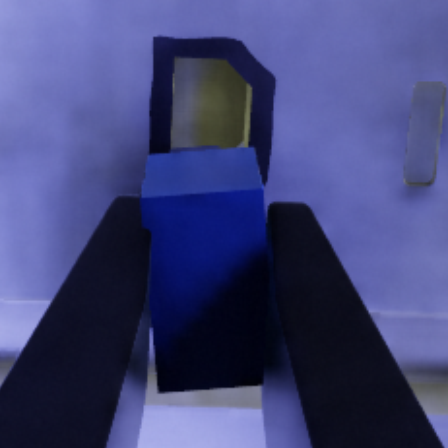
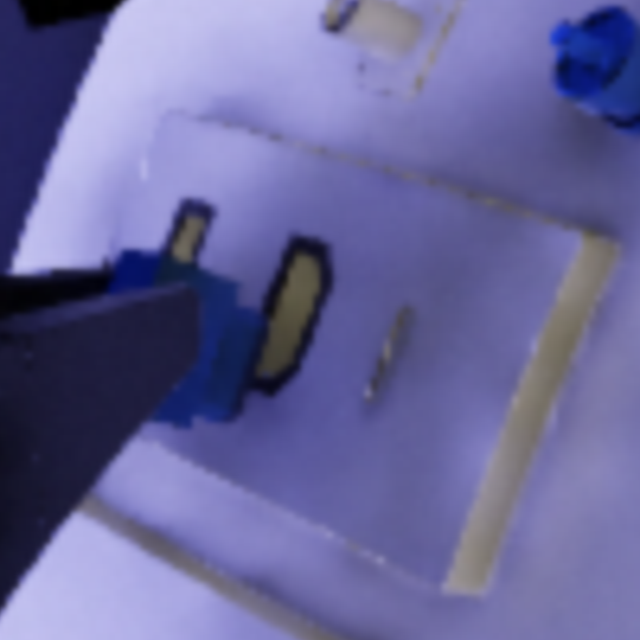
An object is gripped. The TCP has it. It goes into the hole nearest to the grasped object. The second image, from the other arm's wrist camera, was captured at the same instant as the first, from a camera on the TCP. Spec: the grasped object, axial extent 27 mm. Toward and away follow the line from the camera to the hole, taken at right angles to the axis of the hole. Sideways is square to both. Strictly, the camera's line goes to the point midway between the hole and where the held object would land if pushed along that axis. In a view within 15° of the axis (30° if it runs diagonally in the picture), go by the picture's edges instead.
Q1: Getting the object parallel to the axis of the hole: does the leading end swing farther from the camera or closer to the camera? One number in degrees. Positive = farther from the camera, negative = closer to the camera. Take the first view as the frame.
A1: -5
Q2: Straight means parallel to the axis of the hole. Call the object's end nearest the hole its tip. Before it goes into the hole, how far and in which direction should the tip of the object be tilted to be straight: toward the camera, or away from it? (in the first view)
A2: 5° toward the camera
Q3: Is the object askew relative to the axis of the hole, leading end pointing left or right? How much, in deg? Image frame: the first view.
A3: 0°
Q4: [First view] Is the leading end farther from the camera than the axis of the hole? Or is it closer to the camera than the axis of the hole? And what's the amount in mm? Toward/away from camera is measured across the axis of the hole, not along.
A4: farther, 8.7 mm
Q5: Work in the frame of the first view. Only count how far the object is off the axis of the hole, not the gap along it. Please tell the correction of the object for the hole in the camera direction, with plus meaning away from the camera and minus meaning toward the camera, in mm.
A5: -8.7 mm
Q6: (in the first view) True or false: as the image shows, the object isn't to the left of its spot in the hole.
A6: False
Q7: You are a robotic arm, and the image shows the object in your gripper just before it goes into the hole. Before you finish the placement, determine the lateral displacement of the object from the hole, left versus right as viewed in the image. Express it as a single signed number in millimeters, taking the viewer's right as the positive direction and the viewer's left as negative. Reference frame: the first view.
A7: -0.7 mm
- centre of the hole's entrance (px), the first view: (210, 129)
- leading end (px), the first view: (207, 209)
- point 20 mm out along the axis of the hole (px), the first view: (212, 189)
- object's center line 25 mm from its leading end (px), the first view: (209, 286)
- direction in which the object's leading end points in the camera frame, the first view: [-0.03, -0.21, 0.98]
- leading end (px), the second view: (241, 369)
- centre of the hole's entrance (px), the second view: (288, 317)
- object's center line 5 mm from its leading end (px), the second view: (218, 361)
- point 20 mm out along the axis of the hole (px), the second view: (192, 294)
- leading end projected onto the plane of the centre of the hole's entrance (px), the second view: (266, 374)
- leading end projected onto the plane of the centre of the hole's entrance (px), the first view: (206, 192)
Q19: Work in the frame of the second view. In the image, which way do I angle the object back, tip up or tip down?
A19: Tip up
